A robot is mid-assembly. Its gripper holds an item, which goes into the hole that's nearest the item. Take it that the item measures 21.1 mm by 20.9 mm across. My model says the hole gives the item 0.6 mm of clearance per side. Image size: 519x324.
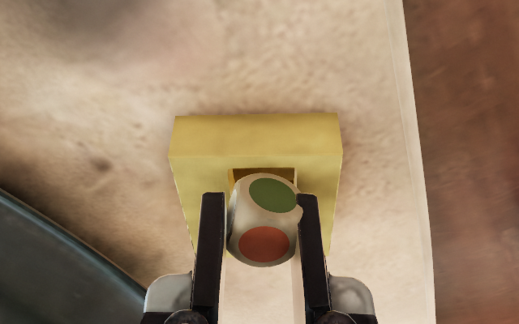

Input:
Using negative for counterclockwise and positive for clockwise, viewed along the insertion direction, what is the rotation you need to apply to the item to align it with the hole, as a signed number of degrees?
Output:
-18°
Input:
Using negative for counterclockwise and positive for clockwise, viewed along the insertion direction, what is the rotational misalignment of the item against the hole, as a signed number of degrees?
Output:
+18°
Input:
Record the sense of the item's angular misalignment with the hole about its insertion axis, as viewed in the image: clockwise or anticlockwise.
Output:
clockwise
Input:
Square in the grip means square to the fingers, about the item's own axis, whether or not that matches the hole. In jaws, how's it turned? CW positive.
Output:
+14°
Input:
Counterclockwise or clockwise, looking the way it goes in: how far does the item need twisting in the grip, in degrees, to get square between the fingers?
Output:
counterclockwise, 14 degrees
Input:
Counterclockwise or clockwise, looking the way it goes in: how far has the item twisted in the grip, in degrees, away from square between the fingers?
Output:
clockwise, 14 degrees
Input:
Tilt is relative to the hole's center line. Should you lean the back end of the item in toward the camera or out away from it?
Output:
away
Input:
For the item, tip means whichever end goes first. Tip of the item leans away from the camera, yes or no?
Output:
Yes
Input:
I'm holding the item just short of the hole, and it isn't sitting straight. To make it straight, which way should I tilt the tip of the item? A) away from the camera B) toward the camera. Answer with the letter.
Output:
B
